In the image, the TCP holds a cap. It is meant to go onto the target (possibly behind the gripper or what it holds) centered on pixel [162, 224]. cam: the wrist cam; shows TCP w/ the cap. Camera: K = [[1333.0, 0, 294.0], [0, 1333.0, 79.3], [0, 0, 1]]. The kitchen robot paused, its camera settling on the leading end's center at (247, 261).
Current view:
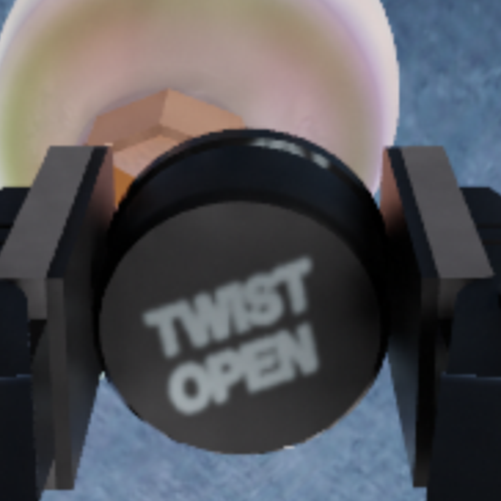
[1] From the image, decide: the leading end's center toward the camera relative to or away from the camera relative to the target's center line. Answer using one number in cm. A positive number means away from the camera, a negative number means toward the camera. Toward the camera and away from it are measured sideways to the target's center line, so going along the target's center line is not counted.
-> -0.4
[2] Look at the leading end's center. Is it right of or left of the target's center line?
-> Right
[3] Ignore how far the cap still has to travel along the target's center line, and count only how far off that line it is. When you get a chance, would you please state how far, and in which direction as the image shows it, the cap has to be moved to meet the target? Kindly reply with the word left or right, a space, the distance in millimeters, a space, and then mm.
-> left 11 mm
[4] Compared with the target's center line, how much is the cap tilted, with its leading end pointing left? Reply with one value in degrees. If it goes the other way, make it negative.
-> 0
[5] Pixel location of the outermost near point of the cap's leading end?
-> (264, 128)
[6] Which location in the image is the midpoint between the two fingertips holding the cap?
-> (247, 244)
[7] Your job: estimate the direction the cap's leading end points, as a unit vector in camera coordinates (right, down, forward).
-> [-0.02, -0.30, 0.95]
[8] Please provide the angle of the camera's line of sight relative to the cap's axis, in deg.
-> 25 deg
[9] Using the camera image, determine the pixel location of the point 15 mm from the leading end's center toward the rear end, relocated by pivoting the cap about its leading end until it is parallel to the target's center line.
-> (245, 326)
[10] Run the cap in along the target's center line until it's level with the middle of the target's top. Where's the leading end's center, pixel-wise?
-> (250, 204)
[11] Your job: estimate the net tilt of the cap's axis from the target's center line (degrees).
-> 1 deg
